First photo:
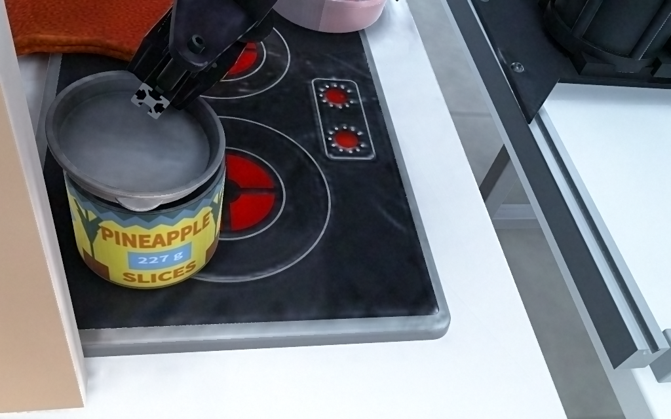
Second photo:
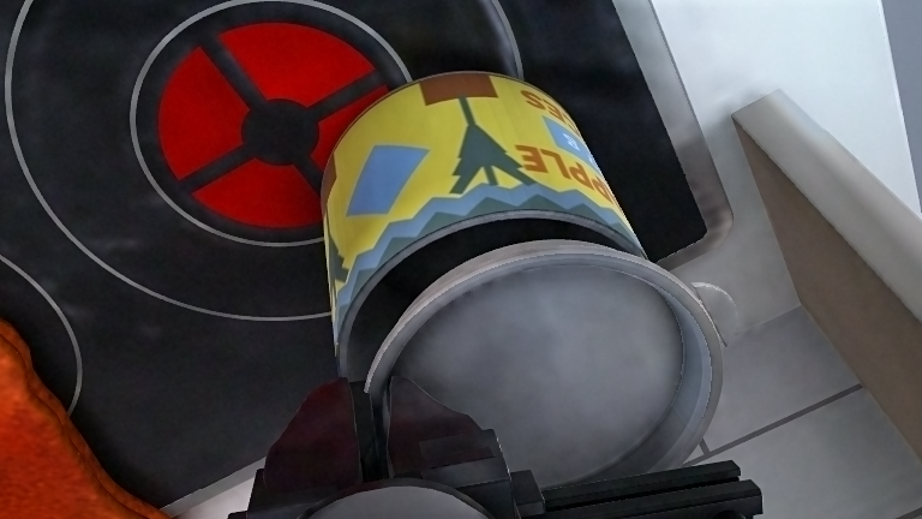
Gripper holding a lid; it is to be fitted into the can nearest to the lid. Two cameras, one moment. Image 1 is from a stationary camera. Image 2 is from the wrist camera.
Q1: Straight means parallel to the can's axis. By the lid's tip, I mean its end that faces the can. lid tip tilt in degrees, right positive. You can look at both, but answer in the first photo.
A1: -7

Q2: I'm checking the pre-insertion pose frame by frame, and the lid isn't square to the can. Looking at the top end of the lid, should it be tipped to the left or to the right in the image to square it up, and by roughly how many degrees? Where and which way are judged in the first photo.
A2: To the left, about 7°

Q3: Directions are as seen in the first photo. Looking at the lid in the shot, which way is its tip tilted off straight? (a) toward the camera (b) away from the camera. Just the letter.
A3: b

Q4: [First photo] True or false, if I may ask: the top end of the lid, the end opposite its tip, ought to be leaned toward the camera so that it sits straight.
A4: False

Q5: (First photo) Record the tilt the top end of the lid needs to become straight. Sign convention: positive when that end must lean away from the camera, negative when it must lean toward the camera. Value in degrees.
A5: 2°

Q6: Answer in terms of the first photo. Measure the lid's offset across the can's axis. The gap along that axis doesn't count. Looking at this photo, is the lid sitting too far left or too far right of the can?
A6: It's sitting too far left.

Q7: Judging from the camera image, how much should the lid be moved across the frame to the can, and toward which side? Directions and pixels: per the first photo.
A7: 3 mm toward the right

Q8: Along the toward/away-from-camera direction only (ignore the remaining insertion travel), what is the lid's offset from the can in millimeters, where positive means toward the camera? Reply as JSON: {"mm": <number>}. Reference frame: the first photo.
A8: {"mm": 3}

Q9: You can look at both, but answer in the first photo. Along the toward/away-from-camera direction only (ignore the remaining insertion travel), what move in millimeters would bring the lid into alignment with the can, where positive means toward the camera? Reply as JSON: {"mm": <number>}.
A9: {"mm": -3}

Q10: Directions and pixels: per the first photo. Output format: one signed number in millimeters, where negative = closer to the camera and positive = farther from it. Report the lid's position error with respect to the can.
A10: -3
